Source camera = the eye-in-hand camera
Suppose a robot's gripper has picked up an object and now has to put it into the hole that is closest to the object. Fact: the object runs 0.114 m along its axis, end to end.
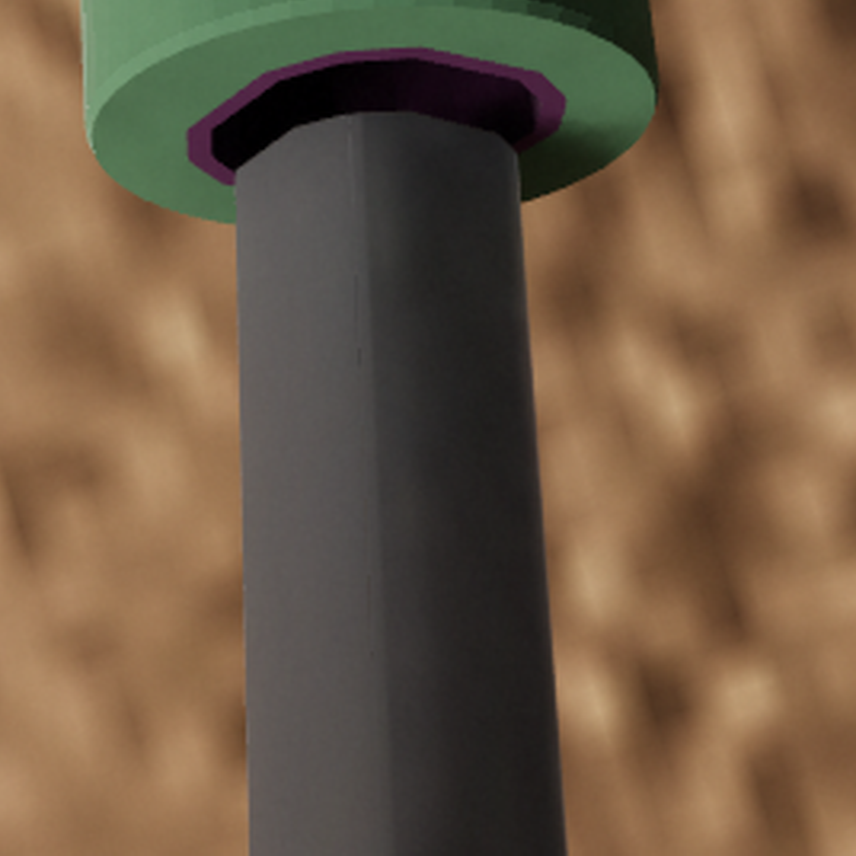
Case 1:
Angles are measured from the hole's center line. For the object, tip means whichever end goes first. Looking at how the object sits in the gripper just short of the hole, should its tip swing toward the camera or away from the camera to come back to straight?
Its tip should swing 2.7° toward the camera.
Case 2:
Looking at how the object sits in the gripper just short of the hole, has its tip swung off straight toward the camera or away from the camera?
Its tip has swung 2.7° away from the camera.
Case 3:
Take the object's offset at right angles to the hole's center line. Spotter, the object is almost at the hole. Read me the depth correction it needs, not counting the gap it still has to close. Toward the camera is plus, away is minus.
+3.1 mm
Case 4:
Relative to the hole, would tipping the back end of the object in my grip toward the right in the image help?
Yes
